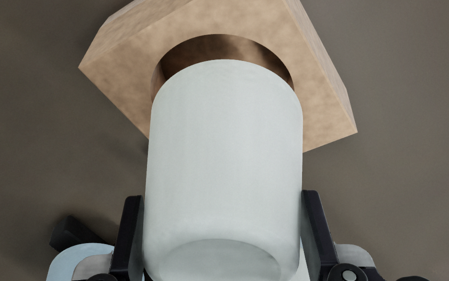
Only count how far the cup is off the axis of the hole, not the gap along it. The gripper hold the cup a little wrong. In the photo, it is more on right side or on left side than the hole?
Right side

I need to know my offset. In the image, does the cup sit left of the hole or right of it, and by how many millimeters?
Right of it, 3.7 mm

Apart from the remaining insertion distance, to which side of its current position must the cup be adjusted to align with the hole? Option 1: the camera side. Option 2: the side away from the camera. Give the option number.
2

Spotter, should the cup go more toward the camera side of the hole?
No

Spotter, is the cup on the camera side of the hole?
Yes
